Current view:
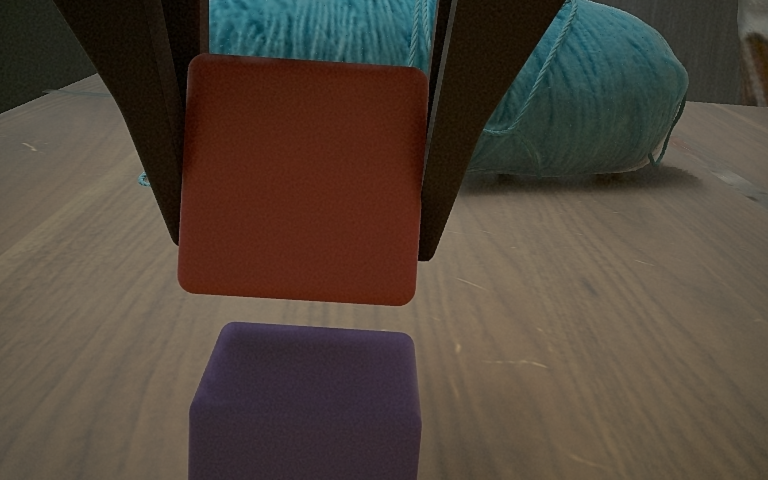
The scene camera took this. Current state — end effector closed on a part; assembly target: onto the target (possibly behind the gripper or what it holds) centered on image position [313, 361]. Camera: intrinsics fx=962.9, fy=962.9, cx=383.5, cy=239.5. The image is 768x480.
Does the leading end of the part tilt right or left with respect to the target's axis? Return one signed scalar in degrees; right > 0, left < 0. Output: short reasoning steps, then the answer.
Leading end at [302, 289]
30 mm back along its center line: [312, 134]
If it were straight, that would be at [310, 136]
The difference has a component of 1.0 px right
At about 5.34 px/mm, that's 1.0 / 5.34 = 0.2 mm
Its tail end leans asin(0.2 / 30) = 0° that way
Final answer: 0

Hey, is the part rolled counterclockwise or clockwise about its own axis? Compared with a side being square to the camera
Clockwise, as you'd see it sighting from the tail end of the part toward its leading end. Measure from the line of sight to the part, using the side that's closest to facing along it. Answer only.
Clockwise

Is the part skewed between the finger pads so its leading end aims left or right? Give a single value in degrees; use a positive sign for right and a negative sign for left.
0

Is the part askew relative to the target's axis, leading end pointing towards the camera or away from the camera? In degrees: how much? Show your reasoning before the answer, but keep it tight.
If it were straight, the part would be seen about 70° from end-on
It's seen about 84° from end-on
Its tail end leans 84 - 70 = 14° away from the camera, so its leading end points towards the camera
Final answer: Towards, 14 deg

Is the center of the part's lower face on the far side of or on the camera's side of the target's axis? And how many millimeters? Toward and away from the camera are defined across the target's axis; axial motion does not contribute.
Far side, 2.2 mm

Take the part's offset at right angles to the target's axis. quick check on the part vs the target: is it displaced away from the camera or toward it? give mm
away from the camera, 2.2 mm
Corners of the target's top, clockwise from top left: [225, 317], [412, 329], [420, 416], [190, 402]
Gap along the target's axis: 14.1 mm
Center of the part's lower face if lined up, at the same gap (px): [316, 294]
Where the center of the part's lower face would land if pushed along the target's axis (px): [299, 356]
